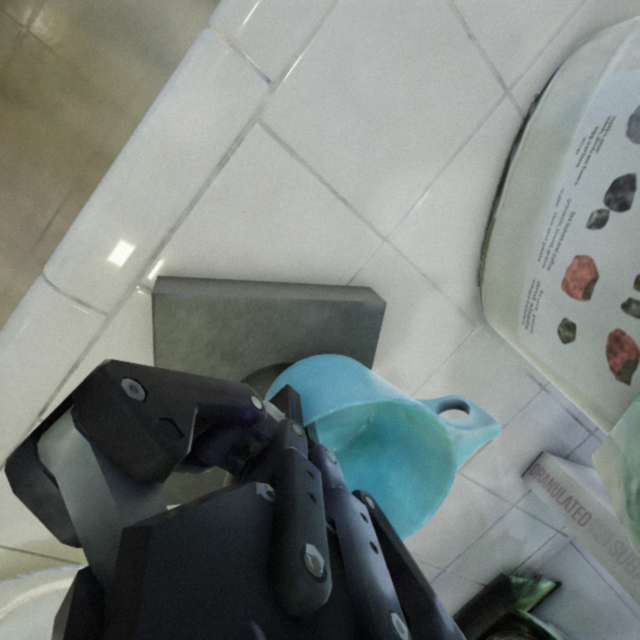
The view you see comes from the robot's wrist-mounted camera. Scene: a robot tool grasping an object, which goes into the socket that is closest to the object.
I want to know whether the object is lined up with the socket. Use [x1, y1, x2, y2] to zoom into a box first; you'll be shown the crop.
[180, 230, 480, 530]
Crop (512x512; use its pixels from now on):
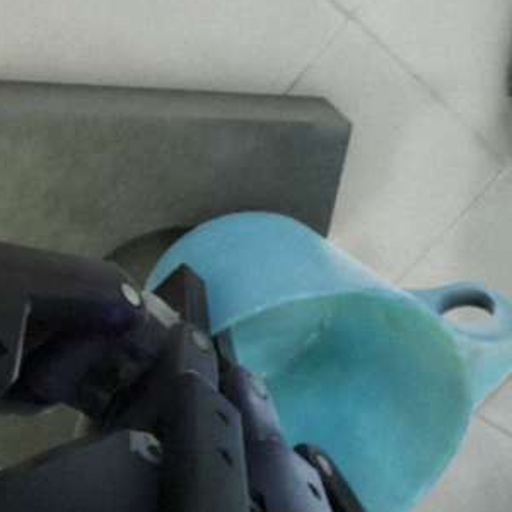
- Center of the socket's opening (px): [175, 314]
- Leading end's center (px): [238, 295]
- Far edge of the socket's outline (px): [201, 383]
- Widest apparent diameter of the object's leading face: 195 px
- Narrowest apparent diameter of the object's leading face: 151 px
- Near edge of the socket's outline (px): [145, 233]
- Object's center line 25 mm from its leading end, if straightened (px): [259, 343]
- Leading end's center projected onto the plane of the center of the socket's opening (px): [223, 257]
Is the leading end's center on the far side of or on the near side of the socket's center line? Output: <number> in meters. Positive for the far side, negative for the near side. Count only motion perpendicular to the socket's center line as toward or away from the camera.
-0.018
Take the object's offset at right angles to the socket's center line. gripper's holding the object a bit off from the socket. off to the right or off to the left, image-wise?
to the right
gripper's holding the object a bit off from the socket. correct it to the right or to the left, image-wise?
to the left
